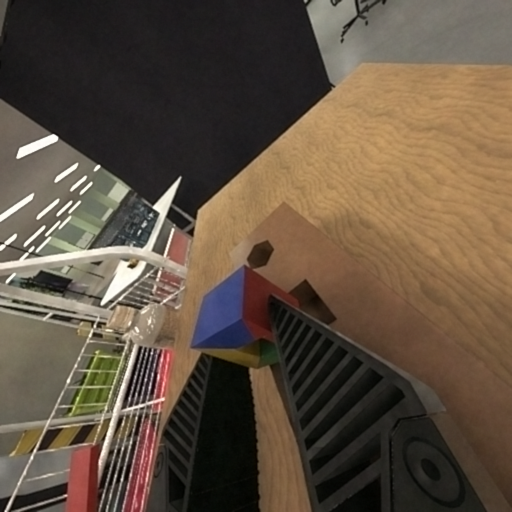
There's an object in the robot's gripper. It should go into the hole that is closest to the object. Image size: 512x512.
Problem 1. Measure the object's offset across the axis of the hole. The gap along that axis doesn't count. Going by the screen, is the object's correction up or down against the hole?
The correction is up on the screen.
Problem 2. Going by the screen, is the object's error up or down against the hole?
The error is down on the screen.
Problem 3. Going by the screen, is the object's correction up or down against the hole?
The correction is up on the screen.
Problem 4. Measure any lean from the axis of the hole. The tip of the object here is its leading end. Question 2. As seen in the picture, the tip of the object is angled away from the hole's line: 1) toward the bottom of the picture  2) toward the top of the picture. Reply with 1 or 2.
1
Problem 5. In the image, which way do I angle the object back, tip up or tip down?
Tip up
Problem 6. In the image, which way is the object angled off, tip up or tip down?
Tip down
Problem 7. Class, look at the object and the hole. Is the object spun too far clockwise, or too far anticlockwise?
clockwise
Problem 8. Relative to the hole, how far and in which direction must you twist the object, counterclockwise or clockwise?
Twist it 15° counterclockwise.
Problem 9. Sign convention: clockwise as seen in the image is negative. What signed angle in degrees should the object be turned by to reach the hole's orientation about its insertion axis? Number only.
15
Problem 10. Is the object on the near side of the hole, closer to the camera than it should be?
No
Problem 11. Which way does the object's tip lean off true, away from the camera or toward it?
Toward
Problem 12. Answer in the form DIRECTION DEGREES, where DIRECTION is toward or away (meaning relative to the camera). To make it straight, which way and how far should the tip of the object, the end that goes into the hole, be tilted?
away 12
